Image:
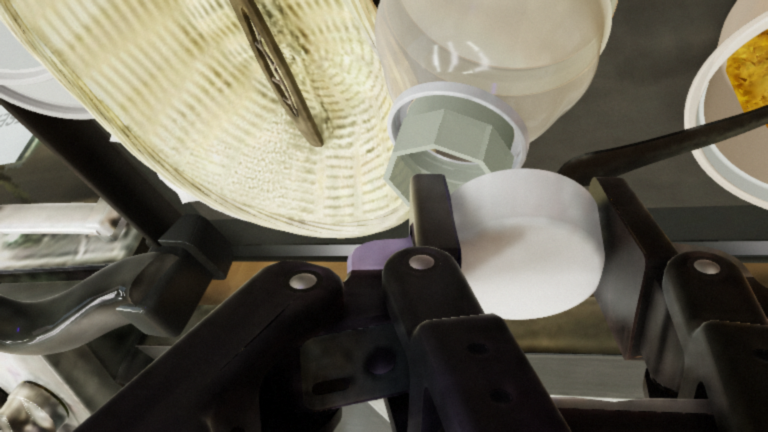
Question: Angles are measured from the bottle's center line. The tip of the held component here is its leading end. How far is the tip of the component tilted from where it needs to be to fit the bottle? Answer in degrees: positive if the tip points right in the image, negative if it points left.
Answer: -11°

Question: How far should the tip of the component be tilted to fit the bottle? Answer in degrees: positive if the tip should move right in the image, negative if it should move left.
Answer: +11°

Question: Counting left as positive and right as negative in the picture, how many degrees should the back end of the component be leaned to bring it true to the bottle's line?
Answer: 11°

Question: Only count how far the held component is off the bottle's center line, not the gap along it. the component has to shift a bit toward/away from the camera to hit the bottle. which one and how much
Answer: away, 5.7 mm

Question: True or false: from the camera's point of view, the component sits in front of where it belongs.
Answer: True

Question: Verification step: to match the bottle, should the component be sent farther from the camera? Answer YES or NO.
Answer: YES

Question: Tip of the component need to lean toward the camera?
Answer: Yes

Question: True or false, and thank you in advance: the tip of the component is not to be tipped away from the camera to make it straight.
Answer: True

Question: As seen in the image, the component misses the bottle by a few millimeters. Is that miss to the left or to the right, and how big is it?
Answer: To the right, 17.6 mm
